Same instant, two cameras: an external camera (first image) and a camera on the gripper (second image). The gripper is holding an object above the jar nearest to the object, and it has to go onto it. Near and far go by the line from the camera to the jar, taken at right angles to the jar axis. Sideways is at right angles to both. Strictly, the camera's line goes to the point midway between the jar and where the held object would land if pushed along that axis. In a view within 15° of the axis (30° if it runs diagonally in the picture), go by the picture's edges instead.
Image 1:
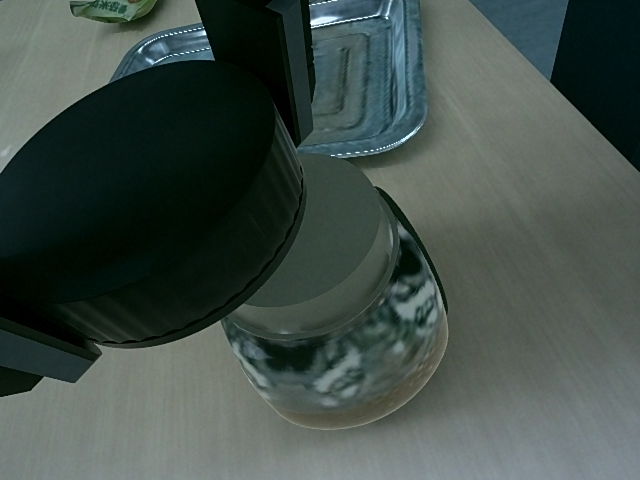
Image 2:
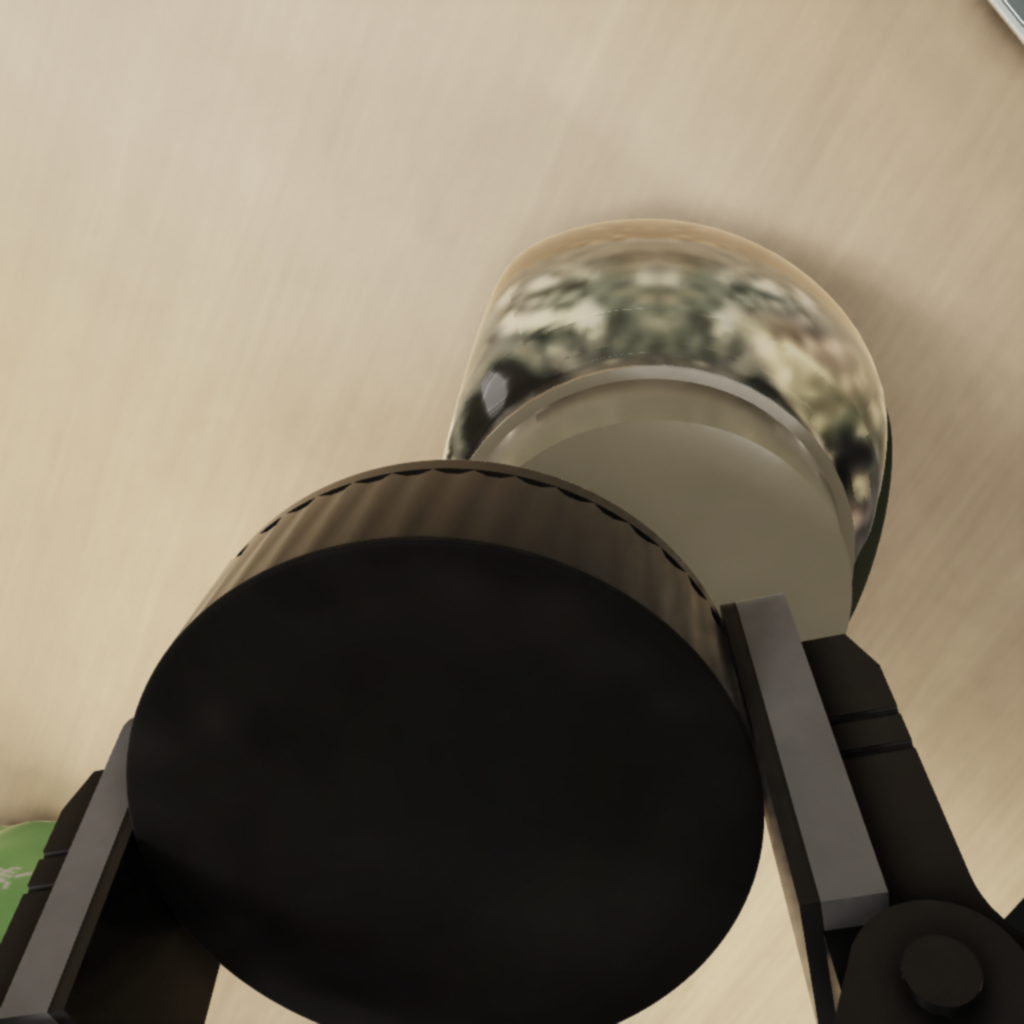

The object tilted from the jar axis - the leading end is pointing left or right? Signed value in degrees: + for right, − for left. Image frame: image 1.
0
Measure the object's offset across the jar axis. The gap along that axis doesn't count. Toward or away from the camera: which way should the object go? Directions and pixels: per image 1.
Away from the camera
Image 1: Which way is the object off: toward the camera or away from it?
Toward the camera, 2.8 mm.
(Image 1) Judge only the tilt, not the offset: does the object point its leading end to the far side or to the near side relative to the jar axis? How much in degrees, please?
0°
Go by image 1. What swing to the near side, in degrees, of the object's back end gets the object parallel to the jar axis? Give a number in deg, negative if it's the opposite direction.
0
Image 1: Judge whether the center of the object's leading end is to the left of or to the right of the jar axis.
Left
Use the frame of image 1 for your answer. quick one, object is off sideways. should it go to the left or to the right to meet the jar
to the right
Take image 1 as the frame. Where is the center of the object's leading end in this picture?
[175, 216]
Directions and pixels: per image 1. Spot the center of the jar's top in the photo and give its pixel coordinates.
[286, 221]
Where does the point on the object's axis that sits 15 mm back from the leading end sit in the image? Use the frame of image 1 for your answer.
[137, 172]
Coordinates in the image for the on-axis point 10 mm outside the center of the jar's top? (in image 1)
[274, 199]
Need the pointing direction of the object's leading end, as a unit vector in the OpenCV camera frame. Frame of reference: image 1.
[0.24, 0.56, 0.79]
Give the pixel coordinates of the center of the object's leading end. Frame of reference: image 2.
[463, 715]
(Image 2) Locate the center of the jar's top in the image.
[649, 609]
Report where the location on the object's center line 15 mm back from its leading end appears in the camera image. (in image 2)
[447, 800]
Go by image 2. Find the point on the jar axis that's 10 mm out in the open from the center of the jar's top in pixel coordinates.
[654, 646]
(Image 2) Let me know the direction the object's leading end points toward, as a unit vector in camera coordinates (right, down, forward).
[0.06, -0.39, 0.92]
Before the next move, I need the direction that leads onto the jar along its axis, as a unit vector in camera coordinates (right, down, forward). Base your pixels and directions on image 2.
[0.06, -0.39, 0.92]
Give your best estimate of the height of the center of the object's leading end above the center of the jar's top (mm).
25.6 mm
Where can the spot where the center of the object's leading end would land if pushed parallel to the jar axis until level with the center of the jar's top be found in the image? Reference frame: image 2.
[483, 608]
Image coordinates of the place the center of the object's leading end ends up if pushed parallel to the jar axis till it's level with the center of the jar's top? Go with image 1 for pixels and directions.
[222, 271]
